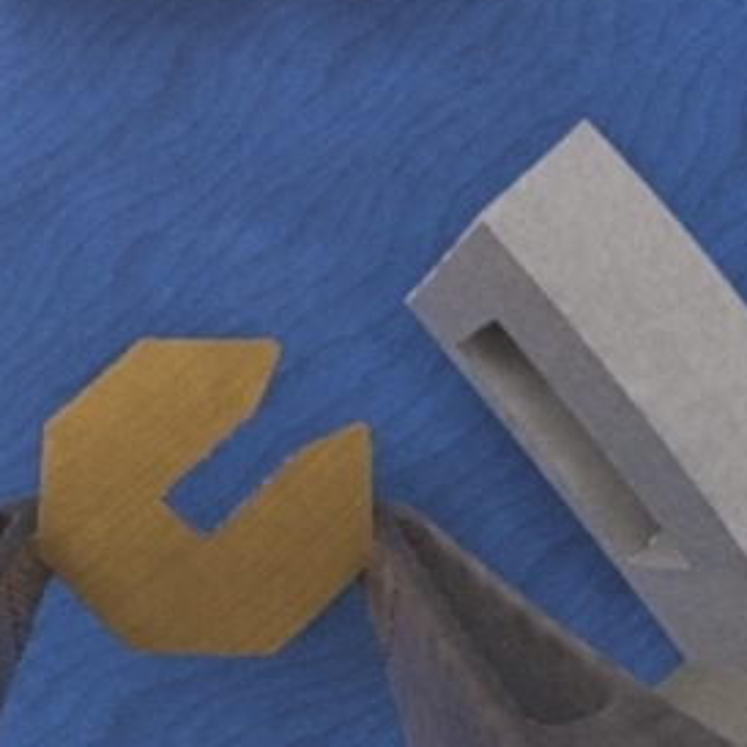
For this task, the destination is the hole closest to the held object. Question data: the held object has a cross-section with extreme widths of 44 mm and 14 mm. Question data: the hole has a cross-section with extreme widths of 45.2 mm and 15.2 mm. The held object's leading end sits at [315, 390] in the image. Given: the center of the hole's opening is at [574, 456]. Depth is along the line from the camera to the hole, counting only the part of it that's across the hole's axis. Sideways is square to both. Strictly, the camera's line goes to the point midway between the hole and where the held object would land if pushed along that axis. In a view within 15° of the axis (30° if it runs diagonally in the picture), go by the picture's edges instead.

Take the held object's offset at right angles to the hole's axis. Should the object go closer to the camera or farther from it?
Closer
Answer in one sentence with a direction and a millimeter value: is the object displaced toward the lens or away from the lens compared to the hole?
It is displaced 10.2 mm away from the lens.
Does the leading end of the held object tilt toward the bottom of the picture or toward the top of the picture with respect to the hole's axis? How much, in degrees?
9.5 deg up
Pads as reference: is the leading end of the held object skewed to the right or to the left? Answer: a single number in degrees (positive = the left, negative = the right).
-45.4
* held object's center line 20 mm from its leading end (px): [216, 487]
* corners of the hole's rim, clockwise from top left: [456, 345], [495, 317], [692, 569], [630, 565]
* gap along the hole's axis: 18.7 mm
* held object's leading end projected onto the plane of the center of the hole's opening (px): [410, 316]
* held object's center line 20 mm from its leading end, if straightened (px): [201, 469]
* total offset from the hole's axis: 33.6 mm
